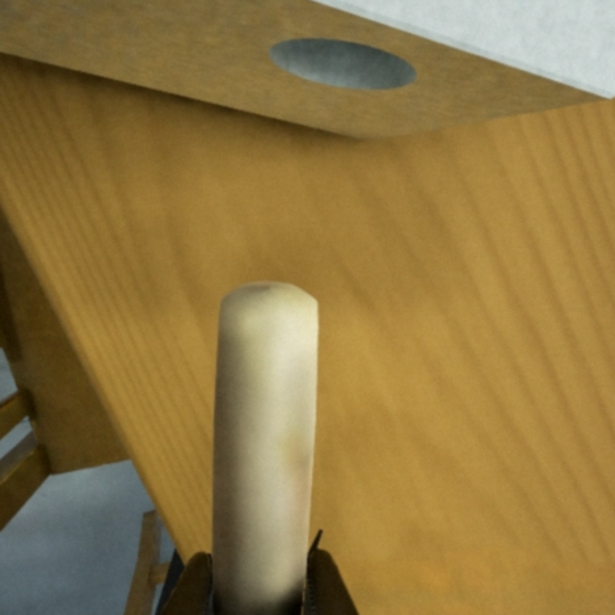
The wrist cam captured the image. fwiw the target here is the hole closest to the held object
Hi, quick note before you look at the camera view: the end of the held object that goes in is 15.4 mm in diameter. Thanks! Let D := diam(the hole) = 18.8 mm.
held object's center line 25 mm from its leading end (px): (263, 442)
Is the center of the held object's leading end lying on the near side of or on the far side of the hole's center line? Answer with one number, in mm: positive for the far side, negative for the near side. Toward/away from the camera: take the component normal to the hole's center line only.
-0.2
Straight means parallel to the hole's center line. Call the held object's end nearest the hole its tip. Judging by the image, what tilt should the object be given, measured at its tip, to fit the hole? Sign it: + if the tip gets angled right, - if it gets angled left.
7°
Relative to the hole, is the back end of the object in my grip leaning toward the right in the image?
Yes
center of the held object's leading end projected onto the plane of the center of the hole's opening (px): (309, 61)
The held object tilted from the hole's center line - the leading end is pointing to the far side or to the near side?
near side
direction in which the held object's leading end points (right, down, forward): [0.04, -0.94, -0.33]
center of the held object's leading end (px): (269, 288)
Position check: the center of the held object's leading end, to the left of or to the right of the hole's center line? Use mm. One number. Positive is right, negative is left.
-4.2
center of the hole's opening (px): (341, 67)
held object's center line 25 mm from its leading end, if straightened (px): (240, 454)
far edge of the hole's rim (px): (335, 86)
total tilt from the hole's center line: 12°
